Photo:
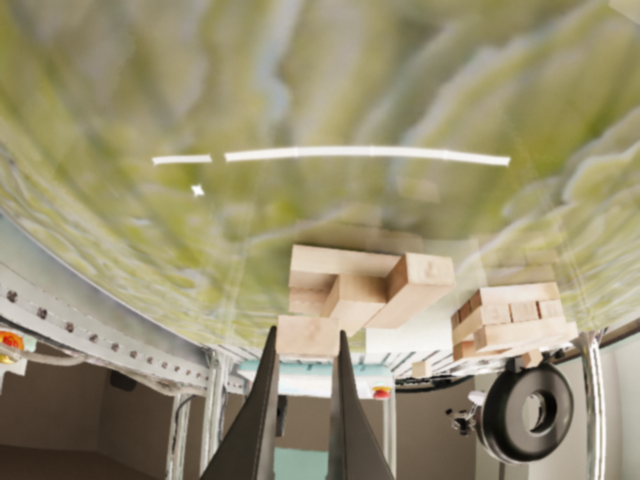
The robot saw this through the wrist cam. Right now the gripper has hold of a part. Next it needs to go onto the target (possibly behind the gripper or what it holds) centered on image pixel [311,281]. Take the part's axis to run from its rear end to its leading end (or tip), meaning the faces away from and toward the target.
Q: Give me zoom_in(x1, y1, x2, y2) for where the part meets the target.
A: zoom_in(240, 240, 370, 370)
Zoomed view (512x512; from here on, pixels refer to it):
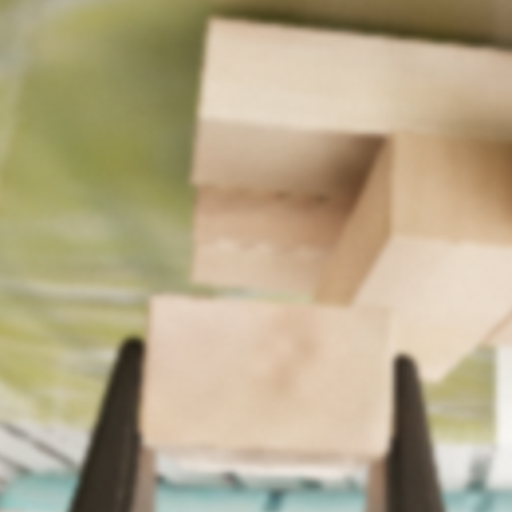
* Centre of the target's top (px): (282, 162)
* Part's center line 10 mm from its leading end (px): (264, 428)
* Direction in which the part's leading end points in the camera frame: [0.05, -0.90, 0.42]
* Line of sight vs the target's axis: 67°
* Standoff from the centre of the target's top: 26.9 mm
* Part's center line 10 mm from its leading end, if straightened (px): (264, 427)
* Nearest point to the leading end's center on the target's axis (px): (269, 352)
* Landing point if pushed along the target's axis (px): (282, 161)

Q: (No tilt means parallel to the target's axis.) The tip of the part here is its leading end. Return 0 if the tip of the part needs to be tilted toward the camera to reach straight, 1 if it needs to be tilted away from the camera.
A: 1

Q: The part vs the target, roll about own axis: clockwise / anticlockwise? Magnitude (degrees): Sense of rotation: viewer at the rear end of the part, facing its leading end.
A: Anticlockwise, 5°

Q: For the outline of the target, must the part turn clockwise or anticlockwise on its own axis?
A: Clockwise
